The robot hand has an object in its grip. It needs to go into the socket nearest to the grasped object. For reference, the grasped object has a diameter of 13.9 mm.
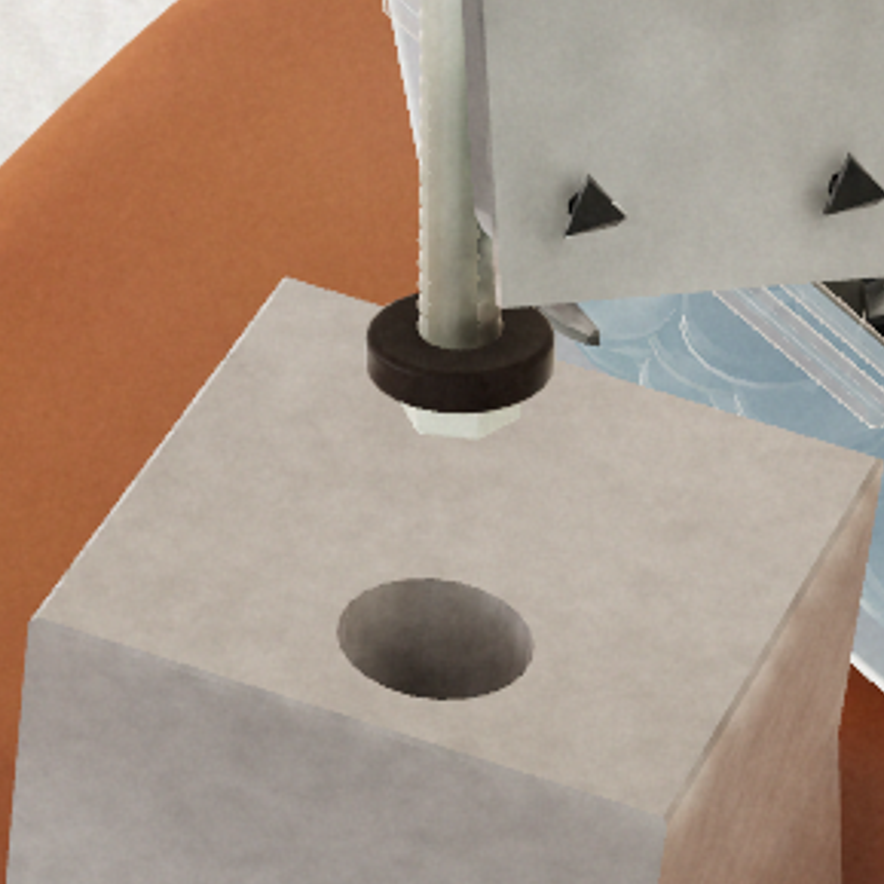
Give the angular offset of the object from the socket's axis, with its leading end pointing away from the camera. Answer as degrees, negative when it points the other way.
-6
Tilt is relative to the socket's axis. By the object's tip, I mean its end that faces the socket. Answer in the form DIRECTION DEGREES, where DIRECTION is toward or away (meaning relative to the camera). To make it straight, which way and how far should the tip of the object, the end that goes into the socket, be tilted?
away 6
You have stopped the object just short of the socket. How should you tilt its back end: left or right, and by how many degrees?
Right, 6°
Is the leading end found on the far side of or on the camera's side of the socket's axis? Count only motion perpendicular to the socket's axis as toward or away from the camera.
camera's side
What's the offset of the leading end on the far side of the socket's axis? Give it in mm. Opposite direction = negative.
-8.2
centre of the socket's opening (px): [435, 638]
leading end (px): [459, 412]
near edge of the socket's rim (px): [427, 699]
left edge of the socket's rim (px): [336, 626]
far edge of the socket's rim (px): [443, 579]
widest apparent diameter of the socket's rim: 198 px
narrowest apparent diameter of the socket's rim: 120 px
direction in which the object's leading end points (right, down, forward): [-0.01, 0.86, 0.51]
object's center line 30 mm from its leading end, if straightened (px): [502, 74]
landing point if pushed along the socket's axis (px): [423, 702]
